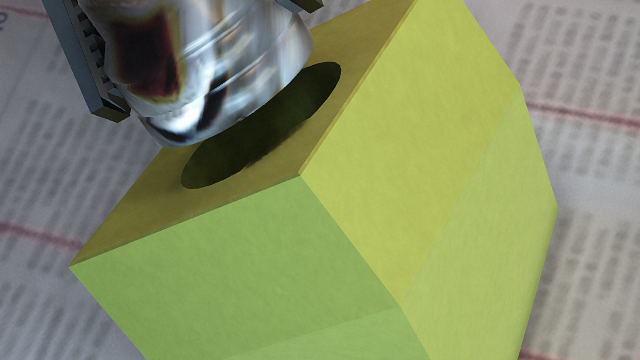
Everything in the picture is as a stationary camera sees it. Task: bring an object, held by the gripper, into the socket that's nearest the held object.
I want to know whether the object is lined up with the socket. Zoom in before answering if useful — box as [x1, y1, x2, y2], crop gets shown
[110, 0, 420, 310]
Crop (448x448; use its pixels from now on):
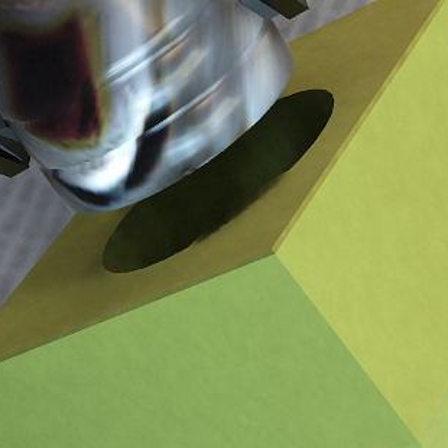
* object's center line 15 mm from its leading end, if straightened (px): (124, 56)
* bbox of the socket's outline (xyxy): [102, 89, 333, 273]
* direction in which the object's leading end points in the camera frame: [0.52, 0.77, 0.36]
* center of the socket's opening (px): (216, 179)
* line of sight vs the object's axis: 73°
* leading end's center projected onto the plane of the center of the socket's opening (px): (216, 177)
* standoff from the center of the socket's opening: 9 mm
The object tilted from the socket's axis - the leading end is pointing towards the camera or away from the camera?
away
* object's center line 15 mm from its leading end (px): (128, 54)
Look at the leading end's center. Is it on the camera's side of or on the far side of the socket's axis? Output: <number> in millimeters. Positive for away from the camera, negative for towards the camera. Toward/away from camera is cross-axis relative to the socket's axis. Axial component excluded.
1
